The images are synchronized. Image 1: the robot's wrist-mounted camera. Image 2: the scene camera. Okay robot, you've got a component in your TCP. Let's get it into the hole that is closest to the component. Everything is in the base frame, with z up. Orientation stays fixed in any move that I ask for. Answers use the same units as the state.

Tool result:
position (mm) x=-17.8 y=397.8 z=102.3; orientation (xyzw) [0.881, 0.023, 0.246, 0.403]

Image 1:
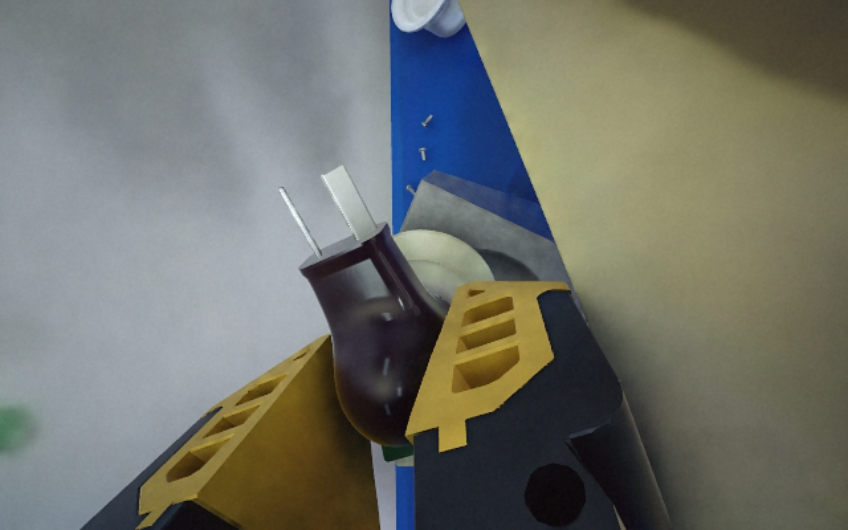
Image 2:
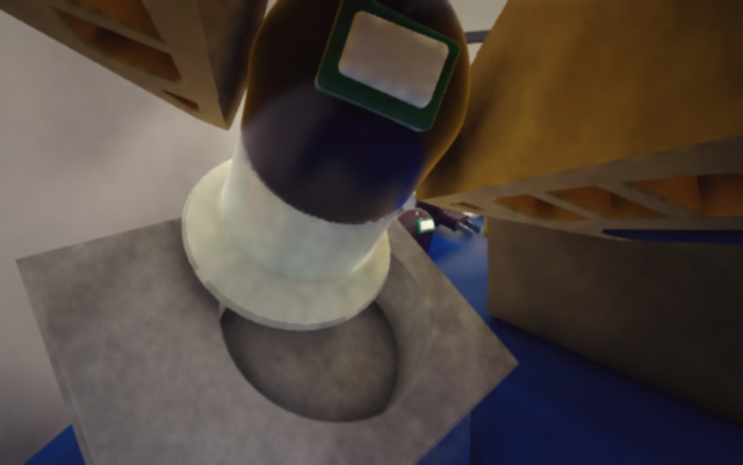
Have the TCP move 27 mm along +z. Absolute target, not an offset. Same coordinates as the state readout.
x=-17.8 y=397.8 z=129.3
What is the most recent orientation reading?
[0.881, 0.023, 0.246, 0.403]
